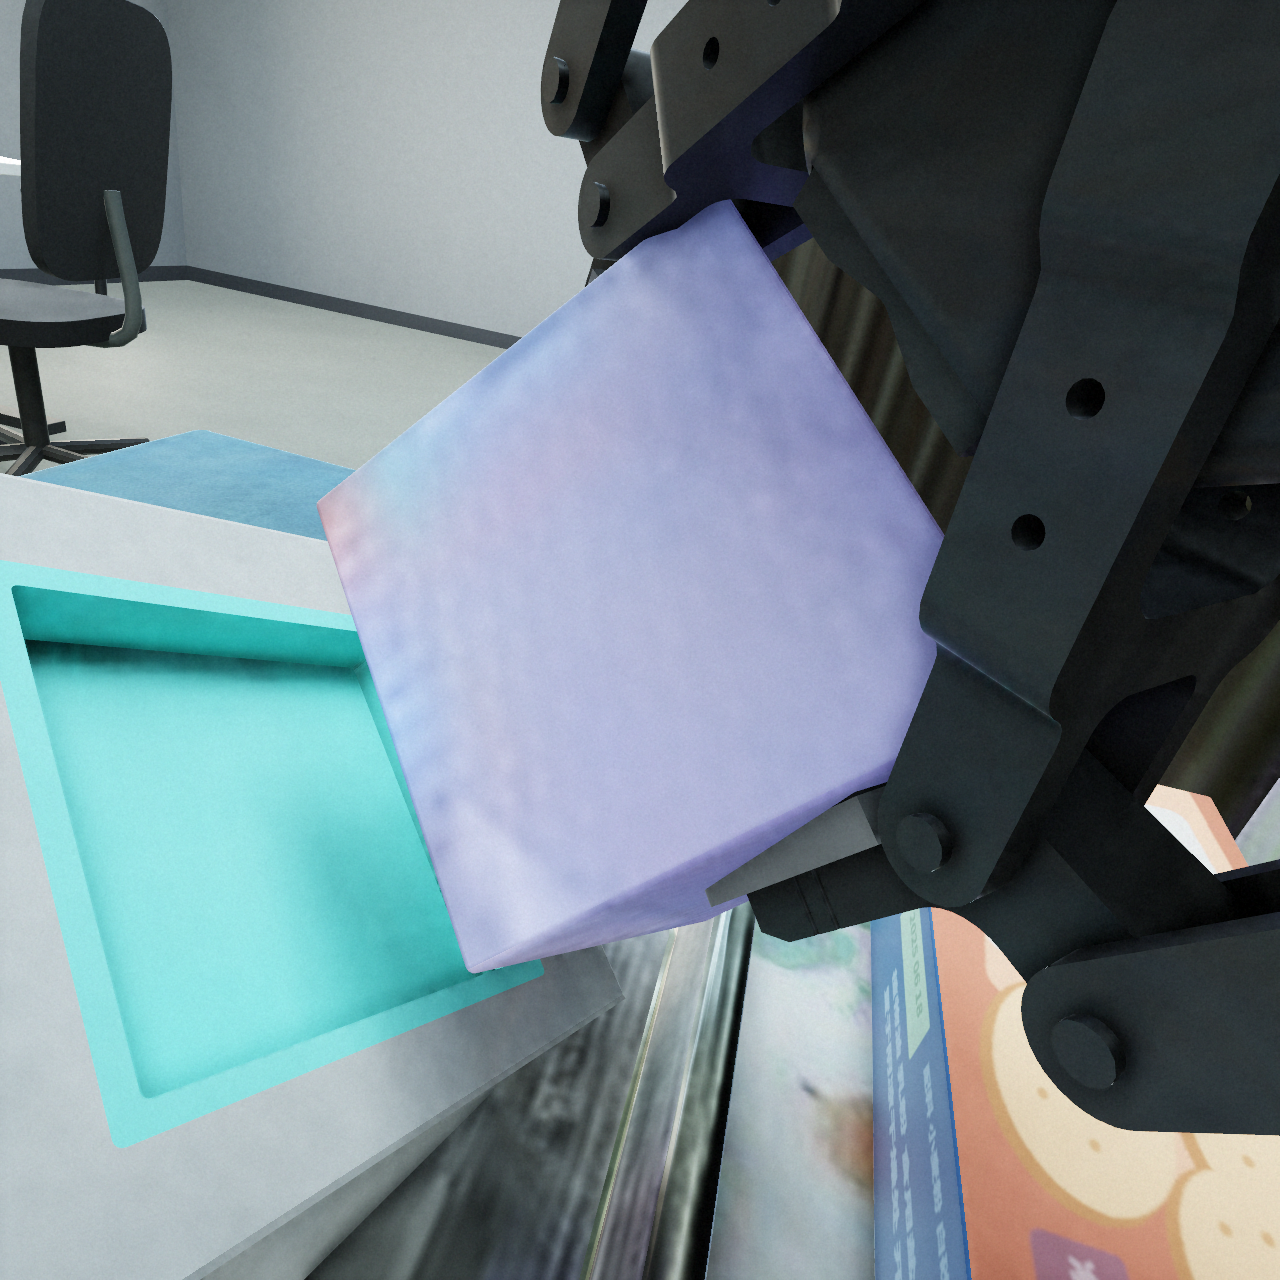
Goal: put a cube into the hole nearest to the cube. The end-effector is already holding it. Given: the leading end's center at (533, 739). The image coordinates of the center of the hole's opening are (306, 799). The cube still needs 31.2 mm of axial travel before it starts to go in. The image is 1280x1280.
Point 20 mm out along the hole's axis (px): (388, 740)
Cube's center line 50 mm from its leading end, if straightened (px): (786, 571)
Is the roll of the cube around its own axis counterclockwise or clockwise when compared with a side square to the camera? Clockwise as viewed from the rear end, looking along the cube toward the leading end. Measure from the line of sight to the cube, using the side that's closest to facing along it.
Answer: Clockwise
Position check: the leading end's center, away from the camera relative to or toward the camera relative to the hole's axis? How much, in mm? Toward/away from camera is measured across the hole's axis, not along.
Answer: Away, 15.8 mm
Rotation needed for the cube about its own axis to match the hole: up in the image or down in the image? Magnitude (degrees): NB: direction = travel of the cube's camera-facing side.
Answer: Down, 4.1°
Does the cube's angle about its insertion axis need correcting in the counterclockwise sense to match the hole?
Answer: Yes.
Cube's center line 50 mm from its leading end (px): (796, 580)
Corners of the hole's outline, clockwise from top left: (9, 585), (388, 625), (524, 957), (150, 1131)
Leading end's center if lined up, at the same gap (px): (438, 703)
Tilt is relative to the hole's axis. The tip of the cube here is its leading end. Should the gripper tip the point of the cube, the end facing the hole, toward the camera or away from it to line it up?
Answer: Away from it
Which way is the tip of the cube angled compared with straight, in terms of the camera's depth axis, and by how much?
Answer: Toward the camera, 3.7°
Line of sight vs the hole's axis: 44.5°
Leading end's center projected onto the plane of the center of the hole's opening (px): (407, 823)
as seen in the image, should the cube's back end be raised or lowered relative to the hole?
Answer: it should be raised.
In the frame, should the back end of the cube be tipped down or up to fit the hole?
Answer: up
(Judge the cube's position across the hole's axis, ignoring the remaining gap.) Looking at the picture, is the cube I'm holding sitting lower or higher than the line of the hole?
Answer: lower
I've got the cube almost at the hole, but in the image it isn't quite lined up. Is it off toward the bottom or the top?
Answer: bottom
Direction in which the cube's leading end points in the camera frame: [-0.81, 0.50, 0.31]
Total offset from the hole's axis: 20.4 mm
